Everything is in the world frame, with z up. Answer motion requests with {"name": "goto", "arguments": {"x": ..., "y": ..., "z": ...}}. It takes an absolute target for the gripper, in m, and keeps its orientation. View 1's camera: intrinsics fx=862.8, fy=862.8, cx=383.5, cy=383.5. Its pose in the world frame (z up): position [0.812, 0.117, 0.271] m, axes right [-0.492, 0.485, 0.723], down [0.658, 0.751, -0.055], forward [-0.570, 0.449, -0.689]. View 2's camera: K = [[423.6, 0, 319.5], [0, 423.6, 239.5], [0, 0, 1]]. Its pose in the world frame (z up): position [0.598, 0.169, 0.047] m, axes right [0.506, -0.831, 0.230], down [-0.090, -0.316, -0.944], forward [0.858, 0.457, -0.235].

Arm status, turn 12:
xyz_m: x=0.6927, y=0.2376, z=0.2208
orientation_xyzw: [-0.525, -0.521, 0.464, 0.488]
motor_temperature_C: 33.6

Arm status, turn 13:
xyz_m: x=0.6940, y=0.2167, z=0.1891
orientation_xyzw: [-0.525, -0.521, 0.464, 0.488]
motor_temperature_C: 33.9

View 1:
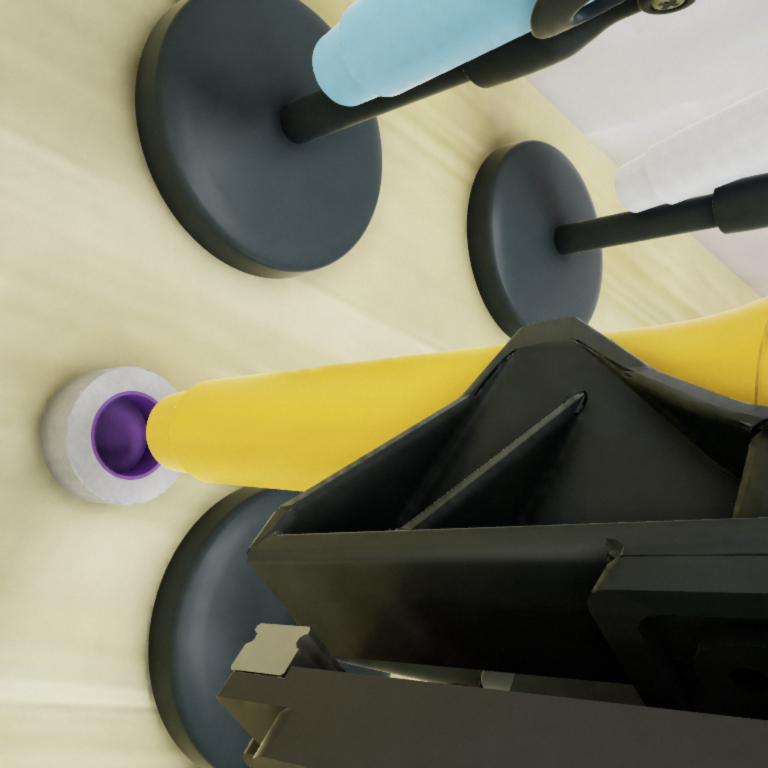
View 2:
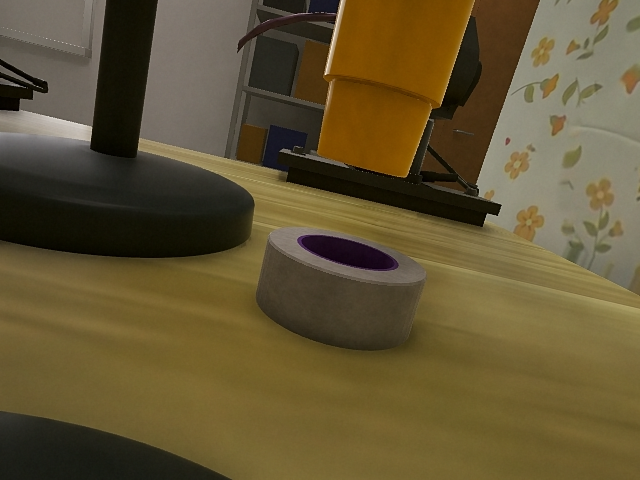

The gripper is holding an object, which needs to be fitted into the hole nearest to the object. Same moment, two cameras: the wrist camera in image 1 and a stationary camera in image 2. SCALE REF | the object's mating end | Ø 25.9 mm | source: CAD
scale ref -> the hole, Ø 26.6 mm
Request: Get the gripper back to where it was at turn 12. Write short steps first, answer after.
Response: Now at x=0.6940, y=0.2167, z=0.1891
Move by x=-0.0013, y=0.0209, z=0.0317
x: 0.6940 - 0.0013 = 0.6927
y: 0.2167 + 0.0209 = 0.2376
z: 0.1891 + 0.0317 = 0.2208
Answer: {"name": "goto", "arguments": {"x": 0.6927, "y": 0.2376, "z": 0.2208}}

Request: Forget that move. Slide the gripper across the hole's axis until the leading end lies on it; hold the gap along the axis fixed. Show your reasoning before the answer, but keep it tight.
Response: Now at x=0.6940, y=0.2167, z=0.1891
Move by x=0.0024, y=-0.0014, z=0.0000
x: 0.6940 + 0.0024 = 0.6964
y: 0.2167 - 0.0014 = 0.2153
z: 0.1891 + 0.0000 = 0.1891
Answer: {"name": "goto", "arguments": {"x": 0.6964, "y": 0.2153, "z": 0.1891}}
